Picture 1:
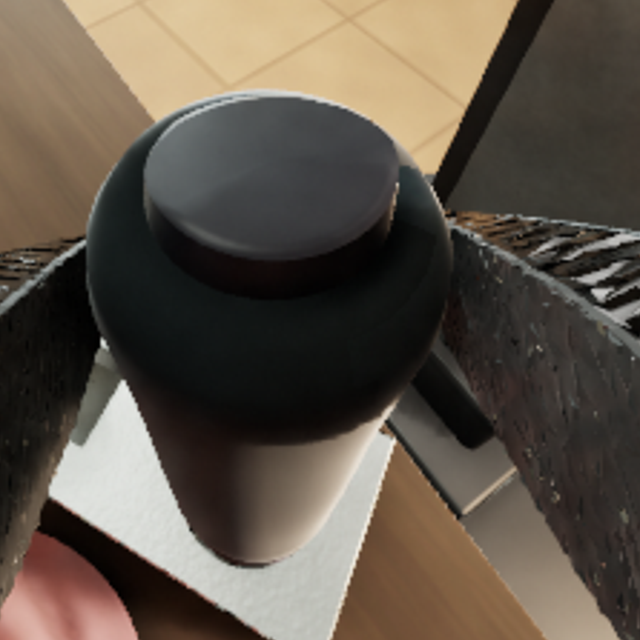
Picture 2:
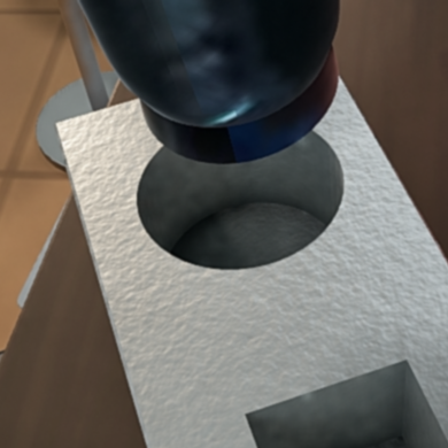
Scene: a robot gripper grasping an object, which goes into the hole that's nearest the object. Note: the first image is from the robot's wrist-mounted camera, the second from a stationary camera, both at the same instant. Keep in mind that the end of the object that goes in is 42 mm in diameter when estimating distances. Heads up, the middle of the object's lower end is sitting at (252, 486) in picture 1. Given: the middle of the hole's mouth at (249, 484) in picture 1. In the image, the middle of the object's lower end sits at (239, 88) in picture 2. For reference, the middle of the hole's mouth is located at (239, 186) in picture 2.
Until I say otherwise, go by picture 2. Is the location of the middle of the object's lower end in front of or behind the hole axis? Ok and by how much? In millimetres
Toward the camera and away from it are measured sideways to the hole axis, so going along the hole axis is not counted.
behind, 2.5 mm
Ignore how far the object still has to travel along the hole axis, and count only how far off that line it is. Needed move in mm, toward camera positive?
2.5 mm
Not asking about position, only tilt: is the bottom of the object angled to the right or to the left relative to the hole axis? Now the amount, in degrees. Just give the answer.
right, 5 degrees
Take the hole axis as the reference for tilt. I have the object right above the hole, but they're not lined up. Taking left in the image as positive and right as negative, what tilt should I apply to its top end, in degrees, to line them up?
-5°
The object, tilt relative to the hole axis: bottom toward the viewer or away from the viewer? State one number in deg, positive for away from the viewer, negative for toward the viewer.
5
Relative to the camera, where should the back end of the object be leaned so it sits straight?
Away from the camera
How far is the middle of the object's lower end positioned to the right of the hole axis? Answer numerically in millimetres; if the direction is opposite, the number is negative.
3.1
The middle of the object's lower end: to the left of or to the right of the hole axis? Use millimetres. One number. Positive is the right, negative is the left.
3.1
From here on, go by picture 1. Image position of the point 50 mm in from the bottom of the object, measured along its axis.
(255, 418)
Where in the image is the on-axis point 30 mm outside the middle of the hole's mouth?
(252, 465)
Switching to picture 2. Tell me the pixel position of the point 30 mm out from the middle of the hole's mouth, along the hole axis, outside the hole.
(220, 72)
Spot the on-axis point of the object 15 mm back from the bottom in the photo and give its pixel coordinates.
(223, 27)
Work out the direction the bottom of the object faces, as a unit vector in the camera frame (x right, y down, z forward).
[0.17, 0.47, 0.86]
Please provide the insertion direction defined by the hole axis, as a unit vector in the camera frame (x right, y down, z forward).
[0.10, 0.56, 0.83]
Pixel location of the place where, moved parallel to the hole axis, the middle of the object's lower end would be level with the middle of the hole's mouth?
(252, 175)
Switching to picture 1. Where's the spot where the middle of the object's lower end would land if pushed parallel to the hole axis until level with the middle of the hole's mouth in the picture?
(249, 499)
